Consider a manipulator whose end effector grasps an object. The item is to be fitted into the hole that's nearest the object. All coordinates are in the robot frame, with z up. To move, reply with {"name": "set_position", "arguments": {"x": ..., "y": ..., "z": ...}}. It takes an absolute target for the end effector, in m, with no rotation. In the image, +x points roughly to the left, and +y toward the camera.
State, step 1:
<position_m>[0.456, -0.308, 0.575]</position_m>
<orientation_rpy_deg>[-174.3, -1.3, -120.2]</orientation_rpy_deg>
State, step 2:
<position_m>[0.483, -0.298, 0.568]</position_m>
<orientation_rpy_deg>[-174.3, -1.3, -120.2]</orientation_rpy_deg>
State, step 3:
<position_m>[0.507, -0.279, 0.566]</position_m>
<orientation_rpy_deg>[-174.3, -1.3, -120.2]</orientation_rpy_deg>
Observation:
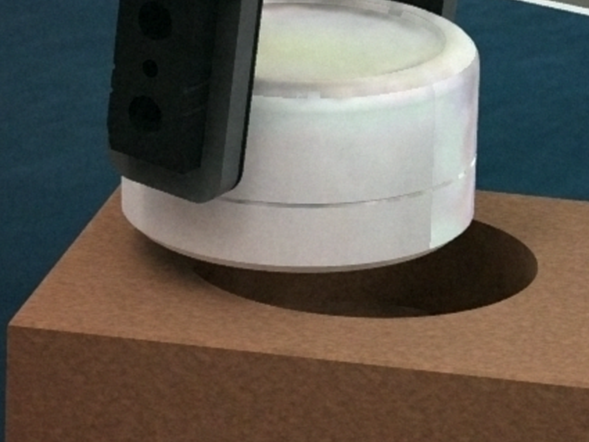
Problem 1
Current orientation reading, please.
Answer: [-174.3, -1.3, -120.2]

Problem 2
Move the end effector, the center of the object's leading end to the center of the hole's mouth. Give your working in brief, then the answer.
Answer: Now at [0.507, -0.279, 0.566]
Move by [-0.011, 0.002, -0.006]
x: 0.507 - 0.011 = 0.496
y: -0.279 + 0.002 = -0.277
z: 0.566 - 0.006 = 0.560
Final answer: {"name": "set_position", "arguments": {"x": 0.496, "y": -0.277, "z": 0.560}}

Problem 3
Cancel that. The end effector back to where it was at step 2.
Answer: {"name": "set_position", "arguments": {"x": 0.483, "y": -0.298, "z": 0.568}}
